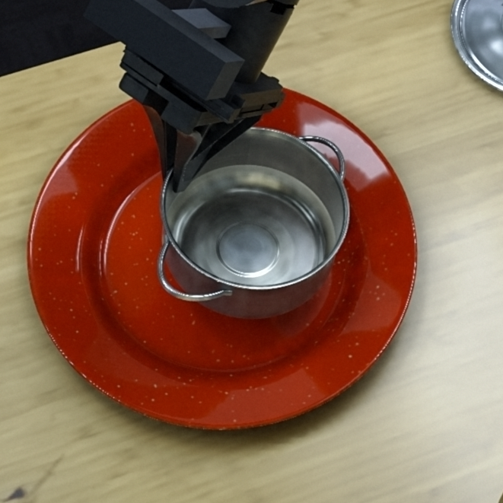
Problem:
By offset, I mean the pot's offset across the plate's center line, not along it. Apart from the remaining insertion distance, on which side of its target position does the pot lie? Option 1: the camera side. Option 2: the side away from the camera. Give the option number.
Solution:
1
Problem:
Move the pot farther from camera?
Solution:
Yes
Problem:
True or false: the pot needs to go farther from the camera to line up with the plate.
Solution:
True
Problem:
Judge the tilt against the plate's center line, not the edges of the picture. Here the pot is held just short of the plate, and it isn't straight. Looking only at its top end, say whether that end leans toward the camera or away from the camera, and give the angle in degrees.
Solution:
Away from the camera, 5°
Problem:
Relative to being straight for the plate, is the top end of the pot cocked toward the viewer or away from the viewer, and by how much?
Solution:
Away from the viewer, 5°
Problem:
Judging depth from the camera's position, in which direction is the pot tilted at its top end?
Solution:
Away from the camera's position
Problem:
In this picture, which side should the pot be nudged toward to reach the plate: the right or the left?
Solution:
It should be nudged toward the left.
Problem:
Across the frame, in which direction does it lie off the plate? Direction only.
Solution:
right
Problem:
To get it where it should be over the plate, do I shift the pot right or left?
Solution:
left
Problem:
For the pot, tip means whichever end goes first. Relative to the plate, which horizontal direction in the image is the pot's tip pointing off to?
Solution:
Left
